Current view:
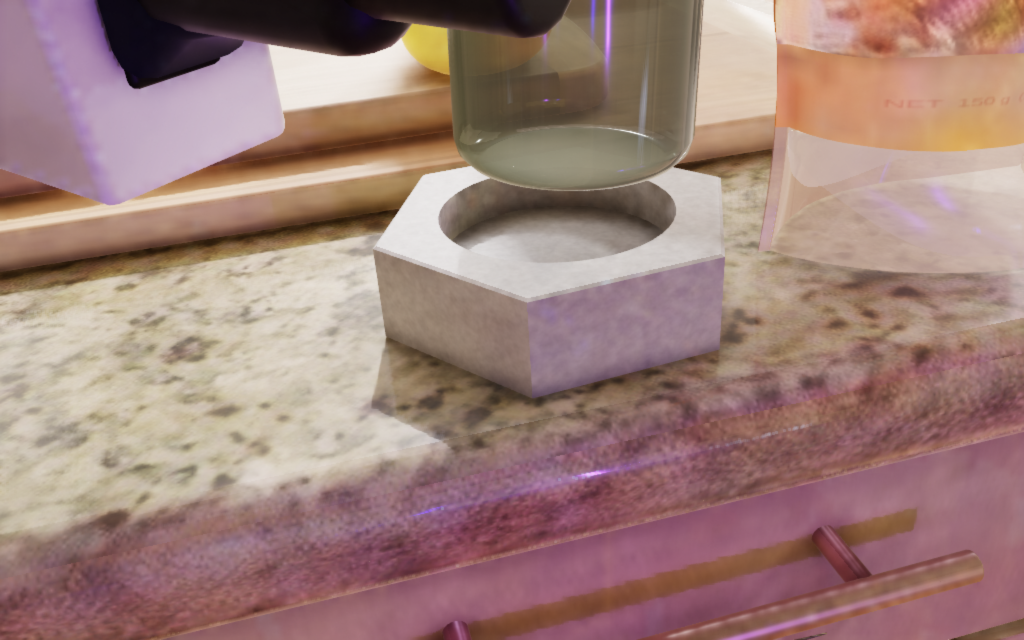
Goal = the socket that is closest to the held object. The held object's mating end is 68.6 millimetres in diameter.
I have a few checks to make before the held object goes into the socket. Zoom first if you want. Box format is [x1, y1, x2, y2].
[290, 0, 780, 490]
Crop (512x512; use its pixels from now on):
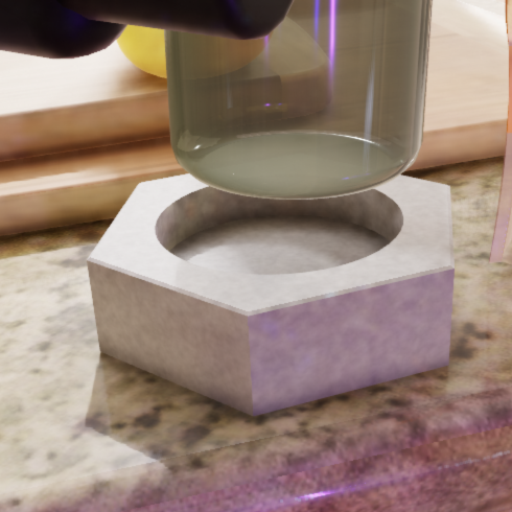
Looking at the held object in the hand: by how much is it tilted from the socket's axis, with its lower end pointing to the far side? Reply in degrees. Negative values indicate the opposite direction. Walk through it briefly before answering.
Lower end at (295, 163)
30 mm back along its center line: (296, 54)
If it were straight, that would be at (292, 55)
The difference has a component of 0.6 px to the far side
At about 0.96 px/mm, that's 0.6 / 0.96 = 0.6 mm
Its top leans asin(0.6 / 30) = 1° that way, so its lower end points to the near side
Answer: -1
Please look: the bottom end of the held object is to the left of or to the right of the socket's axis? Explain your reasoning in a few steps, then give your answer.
Lower end at (295, 163), socket at (278, 219)
Gap along the axis ≈ 16.9 mm
Pushed straight in, it lands at (297, 219)
Its miss has a component of 18.9 px right
Scale that way ≈ 3.48 px/mm
Offset = 18.9 / 3.48 = 5.4 mm
Answer: Right
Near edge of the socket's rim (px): (278, 274)
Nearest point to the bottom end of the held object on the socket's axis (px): (276, 163)
